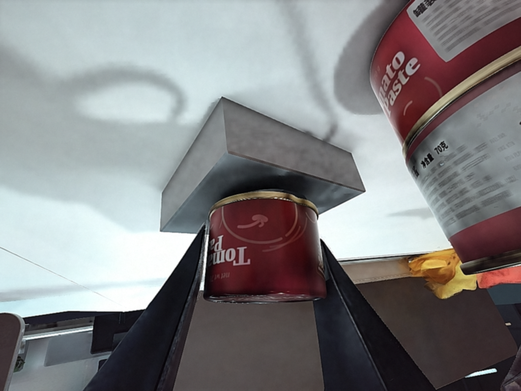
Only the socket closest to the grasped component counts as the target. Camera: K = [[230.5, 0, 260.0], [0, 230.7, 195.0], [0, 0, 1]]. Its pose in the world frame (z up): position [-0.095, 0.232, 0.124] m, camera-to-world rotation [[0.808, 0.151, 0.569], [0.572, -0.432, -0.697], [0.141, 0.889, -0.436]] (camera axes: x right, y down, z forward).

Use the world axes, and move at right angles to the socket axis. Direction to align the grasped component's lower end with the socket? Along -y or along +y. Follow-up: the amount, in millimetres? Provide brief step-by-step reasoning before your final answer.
Move right ≈ -1.0 mm, along [0.78, 0.63, 0.00]
Move farther from the camera ≈ 16.0 mm, along [0.63, -0.78, 0.00]
y: -1.0 × 0.63 + 16.0 × -0.78 = -13.1 mm
So: -y, 13.1 mm

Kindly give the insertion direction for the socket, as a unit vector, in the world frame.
[0.00, 0.00, -1.00]

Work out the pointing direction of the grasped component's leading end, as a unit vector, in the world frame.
[0.12, 0.05, -0.99]

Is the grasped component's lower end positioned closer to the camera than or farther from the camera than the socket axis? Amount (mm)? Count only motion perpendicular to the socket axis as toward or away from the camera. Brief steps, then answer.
Leading end at (263, 216), socket at (260, 211)
Gap along the axis ≈ 9.2 mm
Pushed straight in, it lands at (260, 200)
Its miss has a component of 11.3 px closer to the camera
Scale that way ≈ 0.71 px/mm
Offset = 11.3 / 0.71 = 15.9 mm
So: closer, 15.9 mm

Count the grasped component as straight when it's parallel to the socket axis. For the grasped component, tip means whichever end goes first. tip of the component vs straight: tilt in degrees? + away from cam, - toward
+2°

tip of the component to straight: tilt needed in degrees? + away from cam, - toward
-2°

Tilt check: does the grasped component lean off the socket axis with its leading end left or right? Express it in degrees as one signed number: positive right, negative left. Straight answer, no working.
7

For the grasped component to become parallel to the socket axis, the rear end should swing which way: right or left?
right

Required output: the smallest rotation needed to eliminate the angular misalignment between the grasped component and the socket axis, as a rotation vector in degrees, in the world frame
[-3, 7, 0]

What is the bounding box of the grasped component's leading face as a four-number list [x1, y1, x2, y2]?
[208, 190, 317, 233]

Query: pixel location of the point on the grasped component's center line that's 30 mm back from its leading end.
(264, 278)

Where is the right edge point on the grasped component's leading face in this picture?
(317, 214)

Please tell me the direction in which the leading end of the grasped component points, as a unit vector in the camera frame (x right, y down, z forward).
[-0.01, -0.88, 0.47]

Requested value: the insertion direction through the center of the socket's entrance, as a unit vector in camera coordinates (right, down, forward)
[-0.14, -0.89, 0.44]
